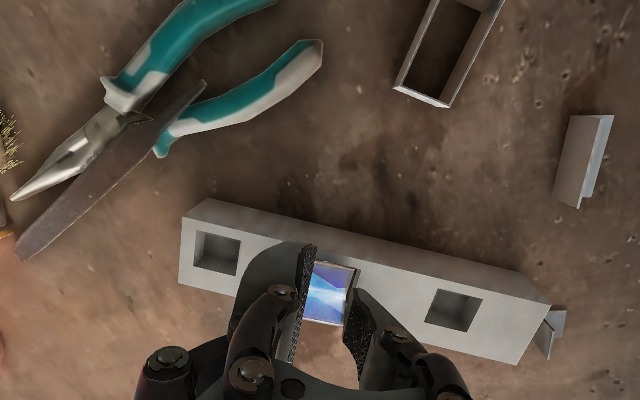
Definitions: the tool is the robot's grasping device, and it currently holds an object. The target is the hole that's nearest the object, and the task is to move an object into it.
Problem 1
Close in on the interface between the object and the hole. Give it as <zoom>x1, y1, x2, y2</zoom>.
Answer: <zoom>270, 190, 410, 330</zoom>
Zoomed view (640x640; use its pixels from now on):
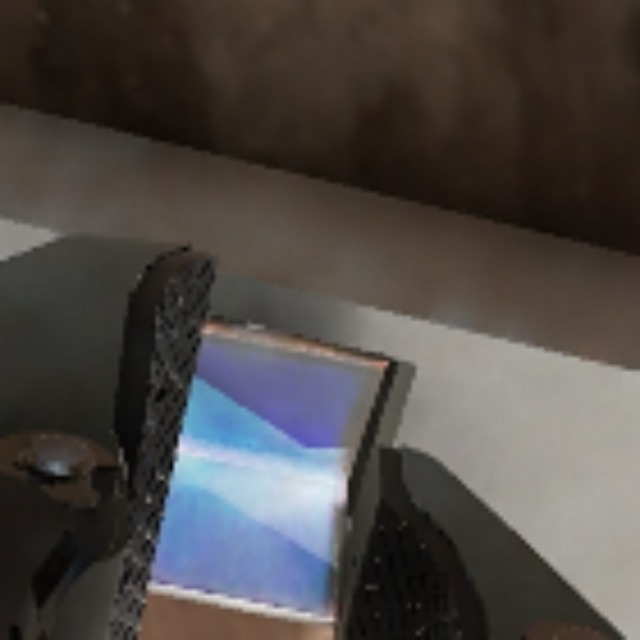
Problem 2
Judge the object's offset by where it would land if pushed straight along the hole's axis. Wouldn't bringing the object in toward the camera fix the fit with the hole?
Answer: No
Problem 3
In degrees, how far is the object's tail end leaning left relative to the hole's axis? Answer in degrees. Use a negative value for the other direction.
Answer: -1
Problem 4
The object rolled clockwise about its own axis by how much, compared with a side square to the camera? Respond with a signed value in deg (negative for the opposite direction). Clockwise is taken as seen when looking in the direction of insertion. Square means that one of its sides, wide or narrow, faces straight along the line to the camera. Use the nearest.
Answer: 9
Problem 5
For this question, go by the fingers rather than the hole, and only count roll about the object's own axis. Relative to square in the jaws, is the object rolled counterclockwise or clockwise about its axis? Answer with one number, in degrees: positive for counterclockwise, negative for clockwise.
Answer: 0
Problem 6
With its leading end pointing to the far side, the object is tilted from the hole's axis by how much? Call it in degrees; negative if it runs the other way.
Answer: -10
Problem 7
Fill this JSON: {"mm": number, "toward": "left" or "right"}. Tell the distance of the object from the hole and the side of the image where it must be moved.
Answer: {"mm": 2.8, "toward": "right"}
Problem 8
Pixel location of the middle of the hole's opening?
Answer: (292, 421)
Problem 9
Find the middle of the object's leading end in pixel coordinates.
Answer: (268, 402)
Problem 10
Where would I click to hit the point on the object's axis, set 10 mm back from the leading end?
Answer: (263, 472)
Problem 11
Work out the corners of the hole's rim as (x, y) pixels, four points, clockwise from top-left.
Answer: (212, 314), (418, 364), (368, 523), (172, 475)
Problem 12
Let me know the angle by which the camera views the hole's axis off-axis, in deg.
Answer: 34 degrees
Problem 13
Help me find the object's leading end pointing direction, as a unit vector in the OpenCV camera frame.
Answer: [0.08, -0.48, 0.87]
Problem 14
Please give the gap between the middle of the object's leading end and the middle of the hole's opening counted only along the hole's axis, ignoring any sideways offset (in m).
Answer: 0.0081 m
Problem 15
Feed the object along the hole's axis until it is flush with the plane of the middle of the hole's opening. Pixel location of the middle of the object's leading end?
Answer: (273, 362)
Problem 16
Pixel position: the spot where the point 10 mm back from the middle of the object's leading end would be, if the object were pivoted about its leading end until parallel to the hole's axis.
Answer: (262, 458)
